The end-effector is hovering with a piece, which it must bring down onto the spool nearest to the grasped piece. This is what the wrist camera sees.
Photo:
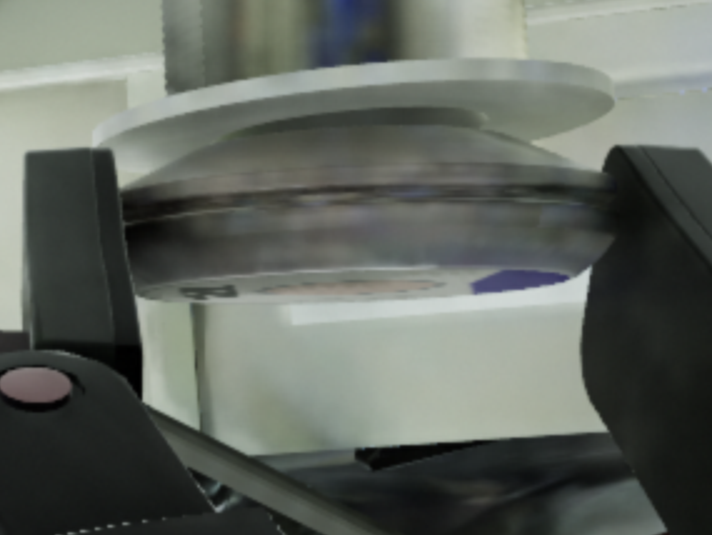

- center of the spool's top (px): [346, 135]
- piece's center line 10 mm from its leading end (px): [354, 272]
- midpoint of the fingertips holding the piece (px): [354, 255]
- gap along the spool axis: 2 mm
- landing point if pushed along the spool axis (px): [347, 130]
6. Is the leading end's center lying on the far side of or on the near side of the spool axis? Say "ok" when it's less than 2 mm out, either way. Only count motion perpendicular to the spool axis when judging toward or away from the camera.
near side
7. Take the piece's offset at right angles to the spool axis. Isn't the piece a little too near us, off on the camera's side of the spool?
Yes
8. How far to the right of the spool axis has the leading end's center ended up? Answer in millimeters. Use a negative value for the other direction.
0
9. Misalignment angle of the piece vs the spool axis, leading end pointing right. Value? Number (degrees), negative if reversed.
2
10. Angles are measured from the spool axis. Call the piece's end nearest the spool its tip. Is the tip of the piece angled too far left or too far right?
Too far right
